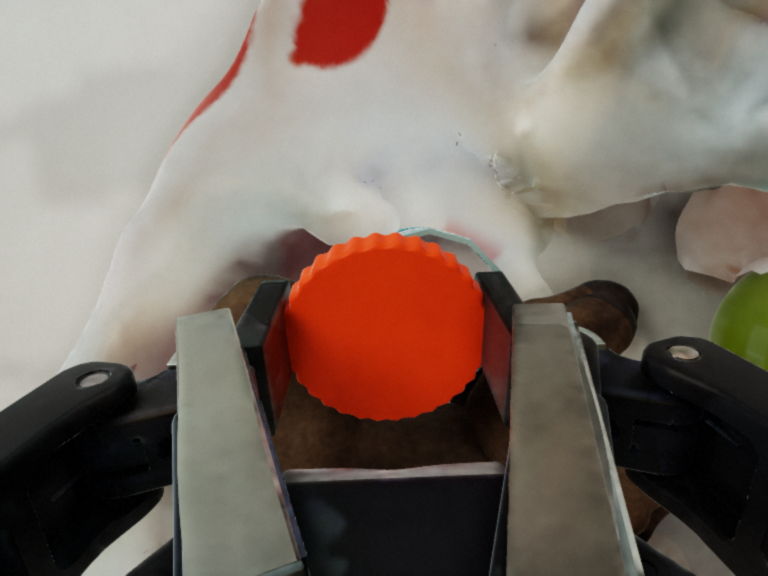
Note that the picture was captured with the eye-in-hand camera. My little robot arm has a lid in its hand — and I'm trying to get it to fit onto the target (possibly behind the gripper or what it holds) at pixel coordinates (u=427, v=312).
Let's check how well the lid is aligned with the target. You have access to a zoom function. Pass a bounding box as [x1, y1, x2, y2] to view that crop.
[160, 176, 560, 576]
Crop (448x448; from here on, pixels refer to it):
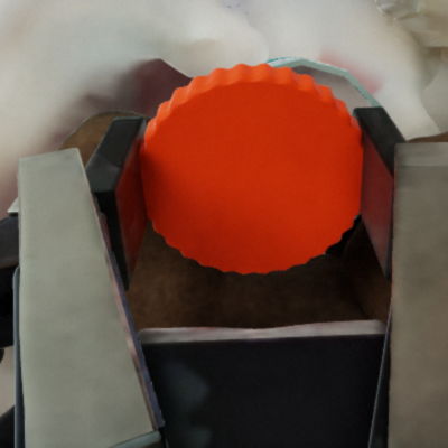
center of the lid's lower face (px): (252, 166)
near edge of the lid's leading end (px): (225, 64)
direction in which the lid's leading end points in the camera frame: [-0.02, -0.45, 0.89]
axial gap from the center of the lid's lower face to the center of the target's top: 9 mm
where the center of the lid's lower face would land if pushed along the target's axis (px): (252, 157)
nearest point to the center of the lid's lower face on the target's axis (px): (303, 162)
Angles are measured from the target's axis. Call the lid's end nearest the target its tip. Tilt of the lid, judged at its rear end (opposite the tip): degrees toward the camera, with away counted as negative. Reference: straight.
-15°
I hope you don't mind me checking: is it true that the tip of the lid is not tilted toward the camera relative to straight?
No
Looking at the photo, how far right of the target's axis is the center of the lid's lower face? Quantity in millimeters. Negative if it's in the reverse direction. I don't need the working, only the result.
-12
